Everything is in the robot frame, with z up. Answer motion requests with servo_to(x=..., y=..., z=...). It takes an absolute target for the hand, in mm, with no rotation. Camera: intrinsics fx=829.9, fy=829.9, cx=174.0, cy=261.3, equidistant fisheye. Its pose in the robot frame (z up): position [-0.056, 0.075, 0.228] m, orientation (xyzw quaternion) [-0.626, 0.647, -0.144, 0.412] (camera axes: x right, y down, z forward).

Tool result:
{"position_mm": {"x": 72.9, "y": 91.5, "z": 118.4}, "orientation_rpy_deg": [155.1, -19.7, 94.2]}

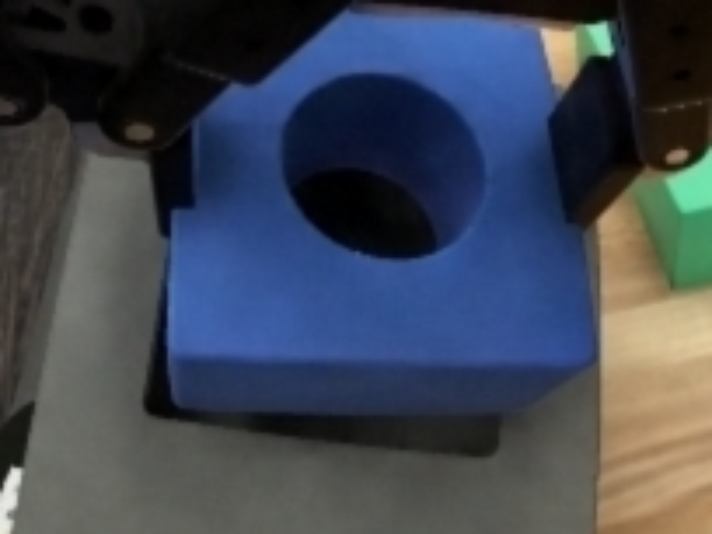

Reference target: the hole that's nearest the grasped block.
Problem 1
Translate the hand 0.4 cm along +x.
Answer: servo_to(x=76.9, y=91.5, z=118.4)
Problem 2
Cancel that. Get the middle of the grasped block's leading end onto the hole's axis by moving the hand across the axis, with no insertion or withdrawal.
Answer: servo_to(x=68.7, y=93.7, z=117.2)
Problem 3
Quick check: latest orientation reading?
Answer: [155.1, -19.7, 94.2]
